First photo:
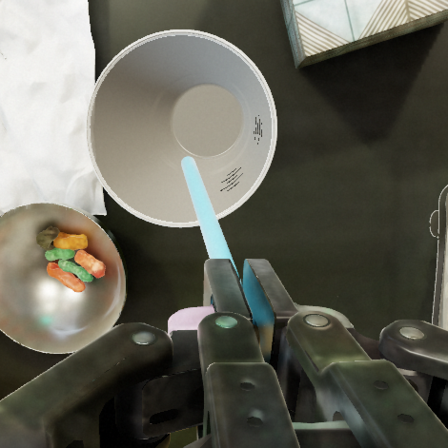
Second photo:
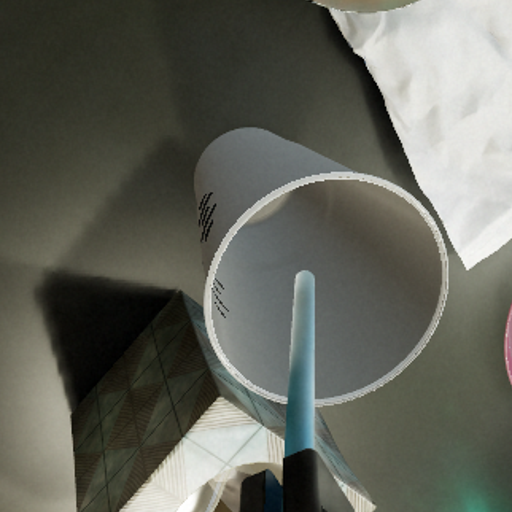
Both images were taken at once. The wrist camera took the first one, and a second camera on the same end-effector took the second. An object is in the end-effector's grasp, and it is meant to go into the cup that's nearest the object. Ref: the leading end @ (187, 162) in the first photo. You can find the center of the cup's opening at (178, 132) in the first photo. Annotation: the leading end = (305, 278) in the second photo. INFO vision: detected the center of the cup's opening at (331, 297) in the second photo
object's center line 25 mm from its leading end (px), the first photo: (193, 177)
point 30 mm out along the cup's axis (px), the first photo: (169, 135)
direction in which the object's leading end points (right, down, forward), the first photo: [-0.06, -0.45, 0.89]
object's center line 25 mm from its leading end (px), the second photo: (304, 302)
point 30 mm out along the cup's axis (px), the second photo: (356, 331)
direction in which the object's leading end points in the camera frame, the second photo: [-0.06, -0.50, 0.87]
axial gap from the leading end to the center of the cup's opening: 3.4 mm
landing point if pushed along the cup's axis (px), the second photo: (302, 275)
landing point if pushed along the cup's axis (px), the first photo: (188, 162)
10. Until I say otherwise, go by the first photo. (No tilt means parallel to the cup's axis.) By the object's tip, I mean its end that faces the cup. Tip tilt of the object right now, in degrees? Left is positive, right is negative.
+12°
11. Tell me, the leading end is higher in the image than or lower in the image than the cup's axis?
lower
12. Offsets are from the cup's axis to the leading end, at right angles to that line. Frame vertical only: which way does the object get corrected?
Toward the top
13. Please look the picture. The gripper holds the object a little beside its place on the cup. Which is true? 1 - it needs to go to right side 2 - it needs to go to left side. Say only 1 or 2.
2
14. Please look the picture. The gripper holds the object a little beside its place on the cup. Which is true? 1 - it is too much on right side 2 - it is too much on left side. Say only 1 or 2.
1
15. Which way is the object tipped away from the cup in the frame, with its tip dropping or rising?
rising
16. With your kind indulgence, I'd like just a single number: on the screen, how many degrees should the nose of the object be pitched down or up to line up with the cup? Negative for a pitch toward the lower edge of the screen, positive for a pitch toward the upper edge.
-11°
